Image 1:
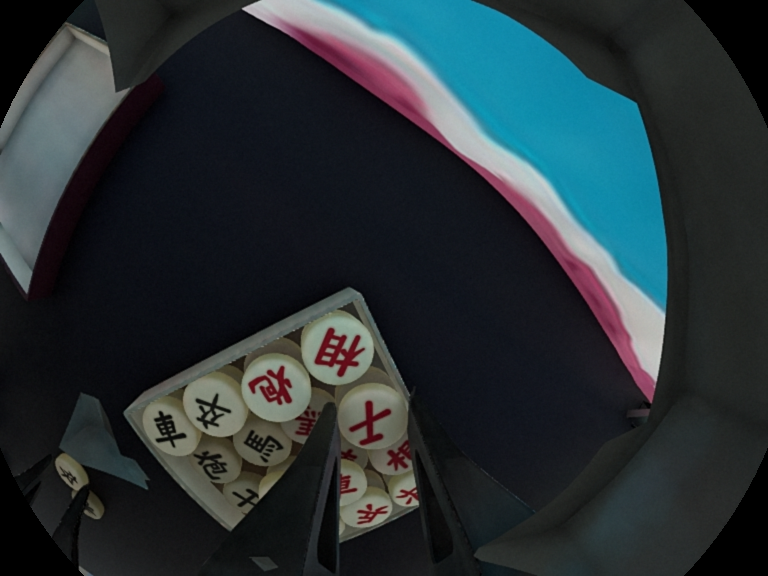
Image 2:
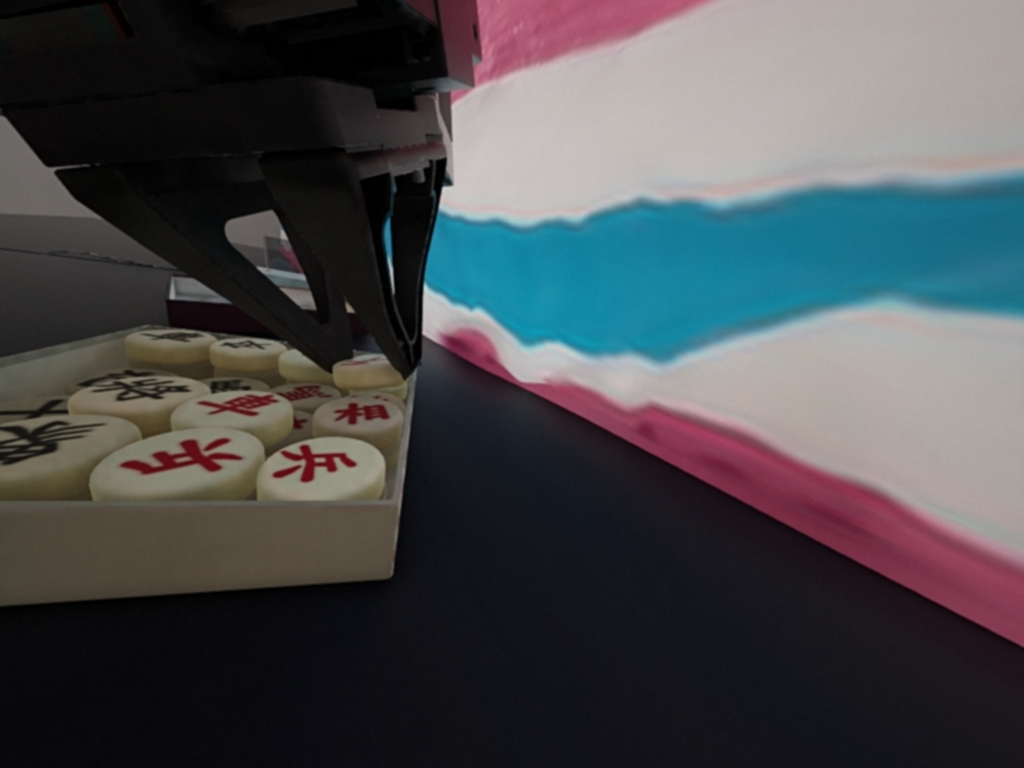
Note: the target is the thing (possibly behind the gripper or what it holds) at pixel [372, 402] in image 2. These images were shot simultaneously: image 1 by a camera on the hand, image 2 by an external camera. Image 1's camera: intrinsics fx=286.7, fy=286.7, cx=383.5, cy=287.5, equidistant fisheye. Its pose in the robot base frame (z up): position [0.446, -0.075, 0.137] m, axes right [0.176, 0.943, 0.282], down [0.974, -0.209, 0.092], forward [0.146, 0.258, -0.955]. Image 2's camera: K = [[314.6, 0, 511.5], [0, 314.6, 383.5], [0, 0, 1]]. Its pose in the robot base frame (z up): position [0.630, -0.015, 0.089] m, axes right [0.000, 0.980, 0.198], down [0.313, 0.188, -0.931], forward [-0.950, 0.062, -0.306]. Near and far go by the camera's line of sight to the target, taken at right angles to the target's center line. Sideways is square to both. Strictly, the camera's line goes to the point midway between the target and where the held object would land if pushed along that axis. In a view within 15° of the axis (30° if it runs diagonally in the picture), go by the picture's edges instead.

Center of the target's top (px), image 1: (368, 400)
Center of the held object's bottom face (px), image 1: (372, 411)
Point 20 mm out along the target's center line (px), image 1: (381, 424)
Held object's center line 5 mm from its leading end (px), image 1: (372, 417)
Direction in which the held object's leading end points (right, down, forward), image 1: [-0.06, -0.04, 1.00]
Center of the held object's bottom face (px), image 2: (372, 383)
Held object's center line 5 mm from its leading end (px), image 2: (370, 371)
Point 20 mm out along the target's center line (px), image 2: (375, 356)
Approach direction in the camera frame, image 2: [-0.20, 0.93, 0.31]
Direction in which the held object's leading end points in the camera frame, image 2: [0.01, 0.97, 0.22]
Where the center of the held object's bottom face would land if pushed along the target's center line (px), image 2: (371, 402)
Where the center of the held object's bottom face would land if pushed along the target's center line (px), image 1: (367, 402)
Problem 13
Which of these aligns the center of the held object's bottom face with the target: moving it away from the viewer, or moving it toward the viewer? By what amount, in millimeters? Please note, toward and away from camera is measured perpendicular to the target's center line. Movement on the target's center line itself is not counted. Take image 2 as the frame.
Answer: 0.4 mm away
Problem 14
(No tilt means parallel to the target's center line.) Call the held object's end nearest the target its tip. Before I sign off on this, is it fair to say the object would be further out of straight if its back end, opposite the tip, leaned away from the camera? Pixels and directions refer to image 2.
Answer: Yes
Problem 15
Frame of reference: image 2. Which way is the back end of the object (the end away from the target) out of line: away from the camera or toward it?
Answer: Away from the camera
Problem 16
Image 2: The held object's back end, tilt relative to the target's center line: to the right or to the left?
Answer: Left
